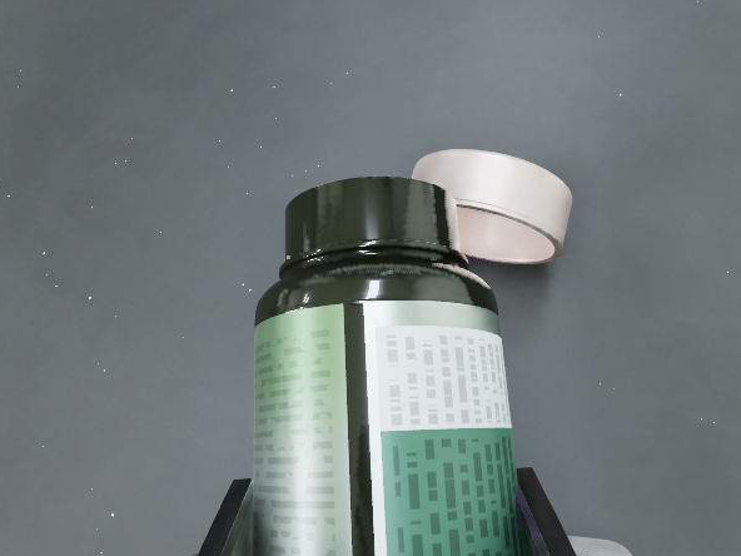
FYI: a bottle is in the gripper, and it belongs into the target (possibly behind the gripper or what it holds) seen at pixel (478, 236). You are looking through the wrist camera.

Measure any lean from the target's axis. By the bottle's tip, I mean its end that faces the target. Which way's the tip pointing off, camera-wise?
Away from the camera.

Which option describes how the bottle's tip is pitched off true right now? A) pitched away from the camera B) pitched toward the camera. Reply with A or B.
A

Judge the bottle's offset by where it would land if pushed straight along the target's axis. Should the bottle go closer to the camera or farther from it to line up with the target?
Farther

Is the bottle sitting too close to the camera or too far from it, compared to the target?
Too close

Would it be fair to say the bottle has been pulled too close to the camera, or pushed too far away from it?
pulled

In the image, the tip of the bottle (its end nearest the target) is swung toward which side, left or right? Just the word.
left

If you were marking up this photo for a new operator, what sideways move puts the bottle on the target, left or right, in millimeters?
Right, 33.4 mm
